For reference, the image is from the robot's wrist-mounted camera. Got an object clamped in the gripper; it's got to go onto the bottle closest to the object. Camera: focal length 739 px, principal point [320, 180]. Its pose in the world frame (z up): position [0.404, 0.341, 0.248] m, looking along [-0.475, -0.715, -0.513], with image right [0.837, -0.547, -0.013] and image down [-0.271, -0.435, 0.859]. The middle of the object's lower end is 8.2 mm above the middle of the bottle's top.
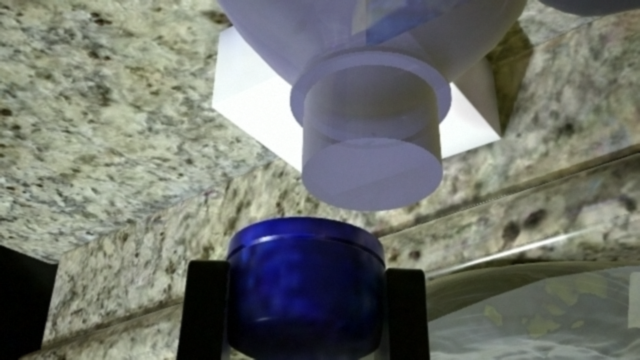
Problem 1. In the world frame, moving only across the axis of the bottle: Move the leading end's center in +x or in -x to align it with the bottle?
+x

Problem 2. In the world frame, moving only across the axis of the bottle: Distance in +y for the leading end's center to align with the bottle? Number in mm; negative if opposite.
6.1

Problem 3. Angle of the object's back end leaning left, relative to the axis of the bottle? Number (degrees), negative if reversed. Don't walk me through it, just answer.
0.9

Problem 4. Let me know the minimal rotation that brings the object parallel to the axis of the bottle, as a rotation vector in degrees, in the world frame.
[0, 1, 0]

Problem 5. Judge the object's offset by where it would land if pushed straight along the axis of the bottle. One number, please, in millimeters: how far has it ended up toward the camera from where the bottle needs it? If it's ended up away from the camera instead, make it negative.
-14.9 mm

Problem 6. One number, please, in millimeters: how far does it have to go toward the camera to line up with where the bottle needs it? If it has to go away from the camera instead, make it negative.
+14.9 mm

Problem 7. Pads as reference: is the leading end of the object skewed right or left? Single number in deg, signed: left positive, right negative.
-0.6

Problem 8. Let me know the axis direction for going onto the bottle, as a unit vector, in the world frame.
[0.00, 0.00, -1.00]

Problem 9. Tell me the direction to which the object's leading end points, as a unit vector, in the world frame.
[0.02, -0.01, -1.00]

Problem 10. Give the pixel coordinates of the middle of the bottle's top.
[371, 178]

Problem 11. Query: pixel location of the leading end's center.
[306, 252]

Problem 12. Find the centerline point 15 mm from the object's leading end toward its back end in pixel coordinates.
[303, 326]

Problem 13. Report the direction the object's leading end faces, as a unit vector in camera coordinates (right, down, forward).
[0.03, -0.86, 0.51]

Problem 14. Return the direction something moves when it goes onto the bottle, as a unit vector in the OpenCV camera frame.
[0.01, -0.86, 0.51]

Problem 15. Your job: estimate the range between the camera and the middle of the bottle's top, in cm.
13.7 cm

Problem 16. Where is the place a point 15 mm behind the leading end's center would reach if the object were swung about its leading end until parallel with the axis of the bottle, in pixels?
[304, 326]

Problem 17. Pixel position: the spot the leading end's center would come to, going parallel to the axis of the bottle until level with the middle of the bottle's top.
[307, 216]
